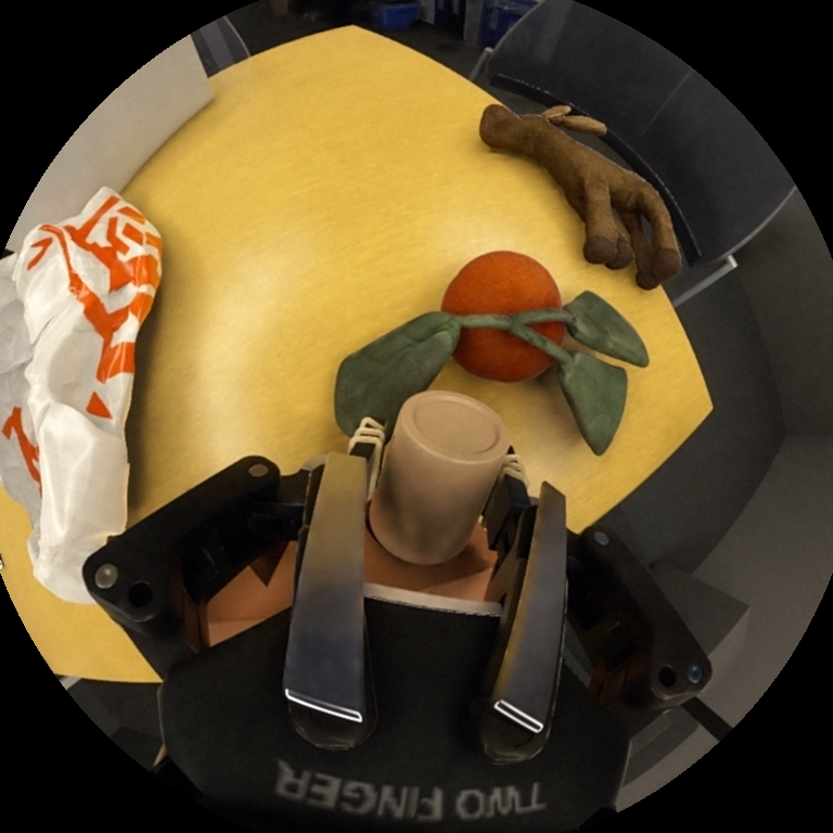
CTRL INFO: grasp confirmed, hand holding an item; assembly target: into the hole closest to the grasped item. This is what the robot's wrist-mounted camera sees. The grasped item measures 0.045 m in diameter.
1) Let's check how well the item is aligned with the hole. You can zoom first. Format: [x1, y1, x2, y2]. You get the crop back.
[270, 280, 610, 620]
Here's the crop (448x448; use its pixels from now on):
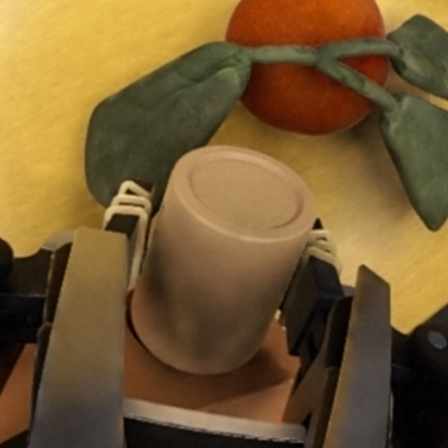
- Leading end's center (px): [200, 313]
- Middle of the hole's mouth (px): [189, 315]
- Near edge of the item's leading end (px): [180, 370]
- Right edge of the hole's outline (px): [252, 334]
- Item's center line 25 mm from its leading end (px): [218, 264]
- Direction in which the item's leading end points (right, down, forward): [-0.20, 0.79, 0.59]
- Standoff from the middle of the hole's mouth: 7.5 mm
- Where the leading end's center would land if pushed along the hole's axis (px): [194, 327]
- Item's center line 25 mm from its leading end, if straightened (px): [220, 255]

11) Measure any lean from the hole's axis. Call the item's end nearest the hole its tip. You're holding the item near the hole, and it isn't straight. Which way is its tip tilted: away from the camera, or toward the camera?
away

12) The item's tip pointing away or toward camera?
away

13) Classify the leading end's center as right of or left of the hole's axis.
Right

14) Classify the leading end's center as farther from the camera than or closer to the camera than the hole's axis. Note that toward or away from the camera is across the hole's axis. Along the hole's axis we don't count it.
Closer
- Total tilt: 9 deg
